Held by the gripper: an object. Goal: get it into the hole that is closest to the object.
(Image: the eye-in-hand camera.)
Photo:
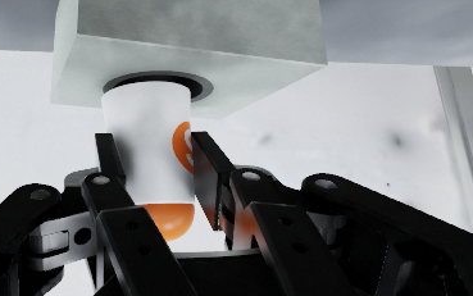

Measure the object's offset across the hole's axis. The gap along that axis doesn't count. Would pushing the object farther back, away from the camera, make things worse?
No
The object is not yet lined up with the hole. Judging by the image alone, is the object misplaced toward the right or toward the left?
Toward the left
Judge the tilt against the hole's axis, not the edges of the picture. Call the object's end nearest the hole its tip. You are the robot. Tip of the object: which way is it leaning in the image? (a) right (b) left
b
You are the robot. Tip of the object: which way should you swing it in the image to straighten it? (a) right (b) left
a
